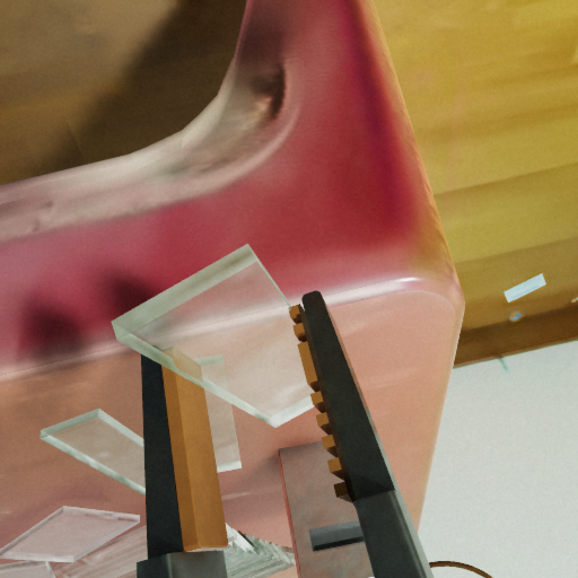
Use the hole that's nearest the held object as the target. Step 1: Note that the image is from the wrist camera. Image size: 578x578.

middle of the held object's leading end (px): (308, 403)
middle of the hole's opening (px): (345, 533)
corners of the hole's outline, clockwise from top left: (308, 529), (377, 515), (383, 537), (312, 551)
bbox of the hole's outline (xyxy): [308, 515, 383, 551]
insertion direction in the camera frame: [0.02, 0.66, 0.75]

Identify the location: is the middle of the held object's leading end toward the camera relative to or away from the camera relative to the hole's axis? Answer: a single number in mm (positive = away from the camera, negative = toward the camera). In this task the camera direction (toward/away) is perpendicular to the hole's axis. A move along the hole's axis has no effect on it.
8

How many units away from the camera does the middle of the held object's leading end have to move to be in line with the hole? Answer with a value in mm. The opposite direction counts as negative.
-8

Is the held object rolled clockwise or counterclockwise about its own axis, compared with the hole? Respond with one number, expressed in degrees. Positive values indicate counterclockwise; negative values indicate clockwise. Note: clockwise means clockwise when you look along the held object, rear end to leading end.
13

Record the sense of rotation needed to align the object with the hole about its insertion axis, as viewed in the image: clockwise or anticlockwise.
clockwise

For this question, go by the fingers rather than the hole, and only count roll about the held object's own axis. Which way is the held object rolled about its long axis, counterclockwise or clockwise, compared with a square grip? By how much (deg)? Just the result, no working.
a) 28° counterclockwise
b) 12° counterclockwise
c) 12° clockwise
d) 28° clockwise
b

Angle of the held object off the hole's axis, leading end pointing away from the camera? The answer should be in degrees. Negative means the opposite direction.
20

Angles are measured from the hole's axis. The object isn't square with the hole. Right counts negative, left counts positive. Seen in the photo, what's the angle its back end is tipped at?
11°

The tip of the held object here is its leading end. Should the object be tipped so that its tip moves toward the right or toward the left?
Its tip should move toward the left.

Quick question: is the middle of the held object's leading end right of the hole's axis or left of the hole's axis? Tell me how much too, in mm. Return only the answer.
left, 19 mm

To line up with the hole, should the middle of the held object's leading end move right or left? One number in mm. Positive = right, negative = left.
19
